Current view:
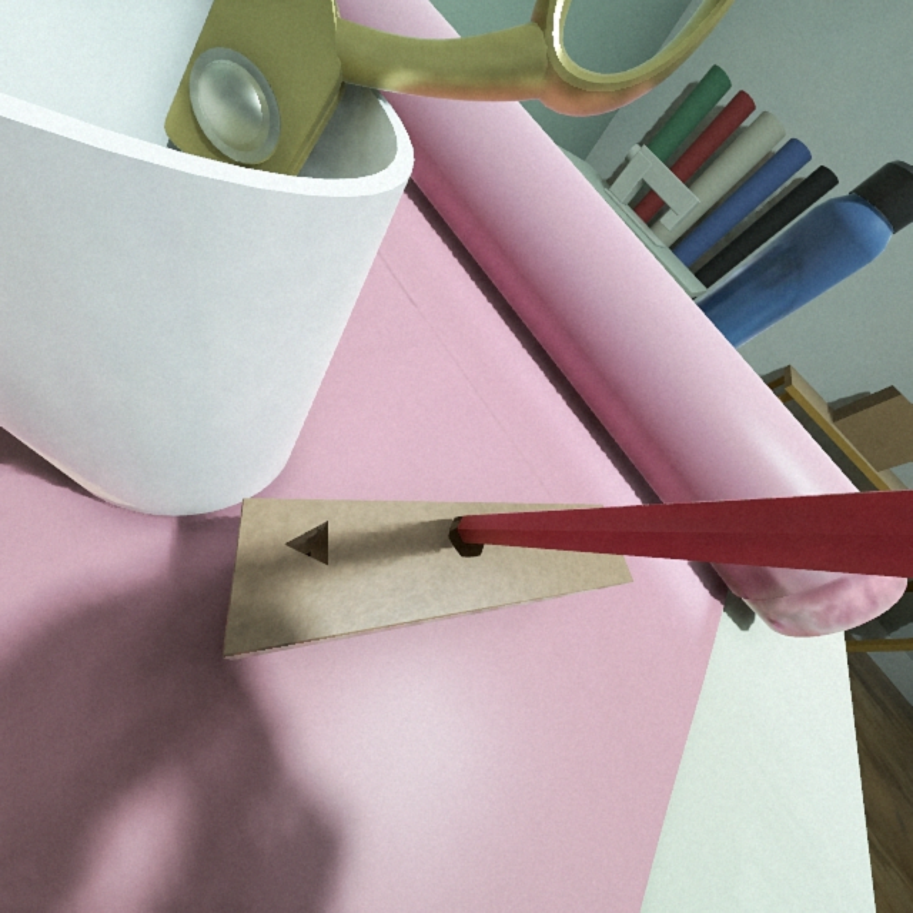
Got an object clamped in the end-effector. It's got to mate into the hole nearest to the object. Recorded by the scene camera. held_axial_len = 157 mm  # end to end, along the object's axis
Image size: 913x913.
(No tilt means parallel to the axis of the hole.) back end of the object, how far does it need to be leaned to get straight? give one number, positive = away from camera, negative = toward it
+8°
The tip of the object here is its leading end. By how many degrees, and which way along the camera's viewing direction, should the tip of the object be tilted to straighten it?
8° toward the camera
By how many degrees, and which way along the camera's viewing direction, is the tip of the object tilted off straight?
8° away from the camera
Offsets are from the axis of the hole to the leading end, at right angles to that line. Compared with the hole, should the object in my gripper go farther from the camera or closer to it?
It should go closer to the camera.
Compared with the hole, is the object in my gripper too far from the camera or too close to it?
It's too far from the camera.
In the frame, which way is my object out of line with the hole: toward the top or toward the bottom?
top
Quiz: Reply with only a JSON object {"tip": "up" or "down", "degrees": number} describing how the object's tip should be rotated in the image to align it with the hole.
{"tip": "down", "degrees": 16}
